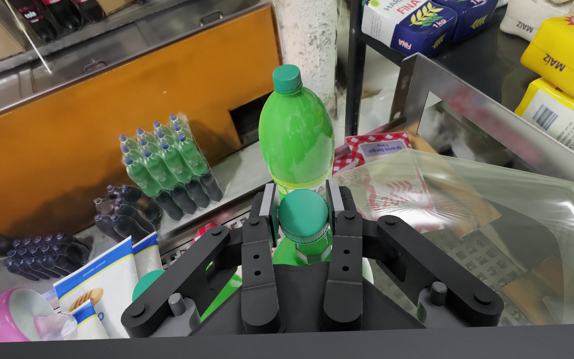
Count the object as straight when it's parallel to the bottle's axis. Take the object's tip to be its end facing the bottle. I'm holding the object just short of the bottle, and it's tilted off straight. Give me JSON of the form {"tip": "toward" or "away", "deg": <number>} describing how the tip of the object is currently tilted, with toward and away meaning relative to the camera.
{"tip": "away", "deg": 10}

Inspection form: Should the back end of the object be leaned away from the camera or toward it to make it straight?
The back end should be leaned 10° away from the camera.

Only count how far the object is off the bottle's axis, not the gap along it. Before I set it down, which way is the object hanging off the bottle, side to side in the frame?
Left

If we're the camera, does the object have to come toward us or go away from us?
toward us
